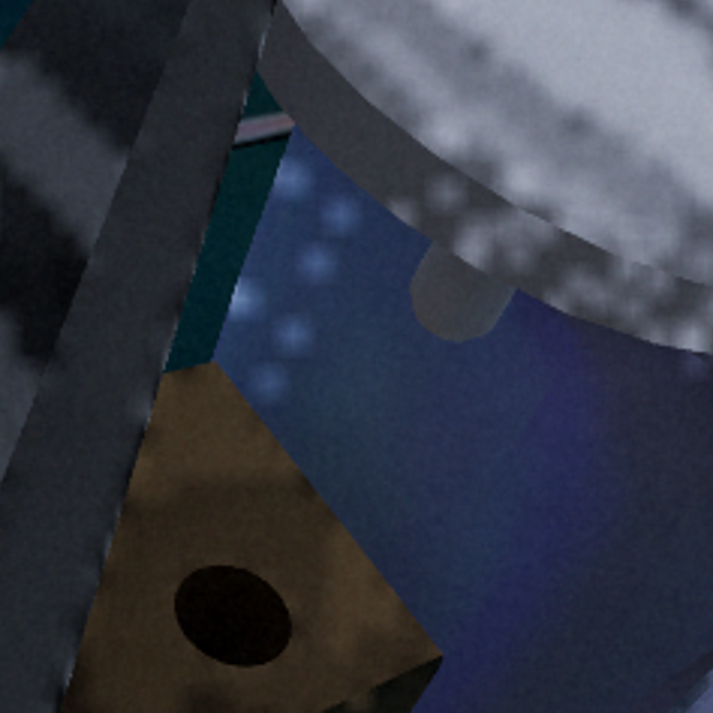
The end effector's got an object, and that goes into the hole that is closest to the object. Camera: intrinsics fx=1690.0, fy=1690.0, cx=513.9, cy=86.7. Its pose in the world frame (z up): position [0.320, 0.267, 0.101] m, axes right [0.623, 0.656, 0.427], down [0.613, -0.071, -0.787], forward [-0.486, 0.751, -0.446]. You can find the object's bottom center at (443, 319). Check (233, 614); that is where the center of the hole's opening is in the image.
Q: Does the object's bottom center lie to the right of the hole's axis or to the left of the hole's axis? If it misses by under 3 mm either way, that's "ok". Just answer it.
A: ok
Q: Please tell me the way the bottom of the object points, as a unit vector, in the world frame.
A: [0.01, -0.03, -1.00]
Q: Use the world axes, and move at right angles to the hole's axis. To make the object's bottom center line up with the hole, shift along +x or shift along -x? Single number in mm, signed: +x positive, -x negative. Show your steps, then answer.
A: Move right ≈ -2.1 mm, along [0.85, 0.53, 0.00]
Move to the far side ≈ -3.0 mm, along [-0.53, 0.85, 0.00]
x: -2.1 × 0.85 + -3.0 × -0.53 = -0.2 mm
Answer: -0.2
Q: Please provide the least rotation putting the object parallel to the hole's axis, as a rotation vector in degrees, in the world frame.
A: [2, 1, 0]
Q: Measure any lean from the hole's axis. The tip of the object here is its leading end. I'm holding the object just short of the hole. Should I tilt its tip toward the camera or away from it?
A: Away from the camera.
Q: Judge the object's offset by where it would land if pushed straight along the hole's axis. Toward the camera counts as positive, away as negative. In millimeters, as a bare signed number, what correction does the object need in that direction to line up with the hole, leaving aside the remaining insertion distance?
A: 3.0
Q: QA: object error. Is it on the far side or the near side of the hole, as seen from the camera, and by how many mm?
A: Far side, 3.0 mm
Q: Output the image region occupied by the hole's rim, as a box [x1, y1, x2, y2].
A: [174, 565, 291, 666]
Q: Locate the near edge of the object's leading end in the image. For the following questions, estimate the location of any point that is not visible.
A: (431, 342)
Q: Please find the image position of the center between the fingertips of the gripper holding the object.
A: (562, 16)
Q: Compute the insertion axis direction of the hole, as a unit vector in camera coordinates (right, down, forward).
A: [-0.43, 0.79, 0.45]
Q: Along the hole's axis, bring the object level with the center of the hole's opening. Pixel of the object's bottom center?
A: (287, 596)
